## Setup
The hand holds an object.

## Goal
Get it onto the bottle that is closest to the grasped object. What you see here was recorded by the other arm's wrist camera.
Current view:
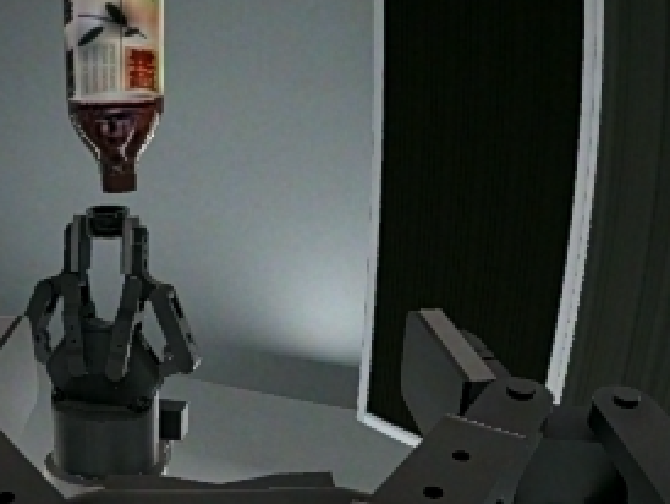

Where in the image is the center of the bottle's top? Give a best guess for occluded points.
(119, 189)
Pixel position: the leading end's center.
(107, 209)
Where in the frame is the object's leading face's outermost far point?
(107, 204)
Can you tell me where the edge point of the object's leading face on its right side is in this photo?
(129, 208)
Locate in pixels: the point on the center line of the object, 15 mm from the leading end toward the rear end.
(107, 231)
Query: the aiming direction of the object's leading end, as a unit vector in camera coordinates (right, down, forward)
[0.00, -0.97, -0.25]
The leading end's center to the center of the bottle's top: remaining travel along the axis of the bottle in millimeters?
14 mm
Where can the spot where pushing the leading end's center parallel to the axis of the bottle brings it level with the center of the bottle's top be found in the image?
(105, 188)
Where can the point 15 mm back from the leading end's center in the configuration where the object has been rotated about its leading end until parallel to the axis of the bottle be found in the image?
(108, 230)
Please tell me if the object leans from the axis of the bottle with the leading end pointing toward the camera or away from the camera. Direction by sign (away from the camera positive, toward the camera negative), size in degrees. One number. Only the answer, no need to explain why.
1
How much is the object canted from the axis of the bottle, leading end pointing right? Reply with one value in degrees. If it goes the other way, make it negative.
1
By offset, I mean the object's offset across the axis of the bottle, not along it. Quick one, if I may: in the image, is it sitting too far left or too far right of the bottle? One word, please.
left
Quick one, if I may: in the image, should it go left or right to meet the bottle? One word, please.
right
